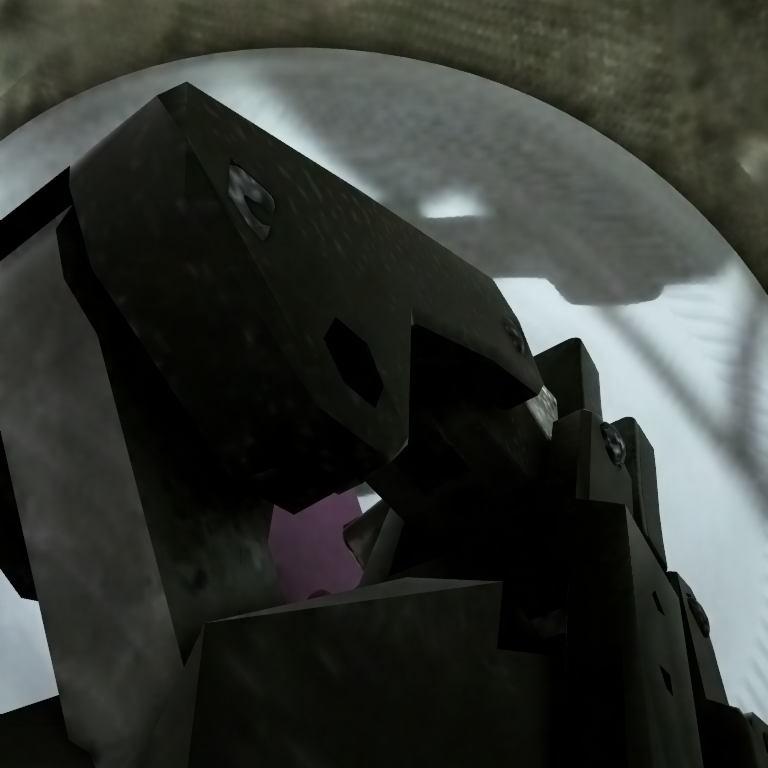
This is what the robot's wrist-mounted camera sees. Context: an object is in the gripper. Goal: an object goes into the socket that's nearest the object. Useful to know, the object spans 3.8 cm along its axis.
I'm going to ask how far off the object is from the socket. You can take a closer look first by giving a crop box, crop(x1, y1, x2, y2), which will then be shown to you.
crop(160, 390, 490, 720)
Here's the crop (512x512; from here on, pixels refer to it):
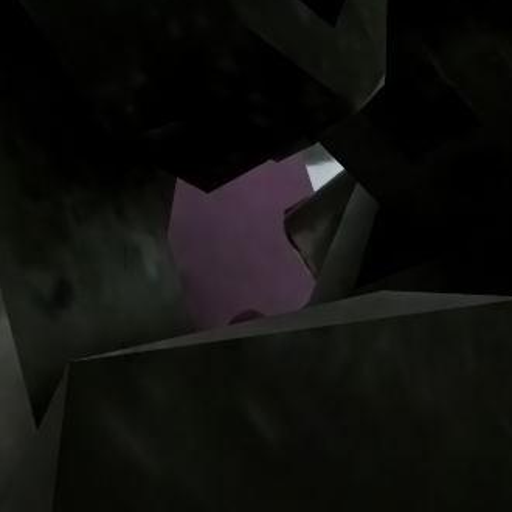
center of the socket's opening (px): (274, 379)
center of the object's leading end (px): (317, 269)
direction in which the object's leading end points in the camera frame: [-0.81, 0.58, 0.00]
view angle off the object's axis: 82°
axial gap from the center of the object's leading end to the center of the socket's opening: 10.7 mm
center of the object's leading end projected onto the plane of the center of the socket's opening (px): (240, 315)

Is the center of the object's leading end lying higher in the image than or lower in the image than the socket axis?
higher

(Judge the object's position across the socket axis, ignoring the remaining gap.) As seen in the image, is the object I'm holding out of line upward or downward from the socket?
upward

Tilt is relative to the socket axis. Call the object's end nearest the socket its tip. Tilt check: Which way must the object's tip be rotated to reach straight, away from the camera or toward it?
The tip must be rotated 15° away from the camera.

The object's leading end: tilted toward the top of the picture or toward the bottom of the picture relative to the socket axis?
down
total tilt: 16°
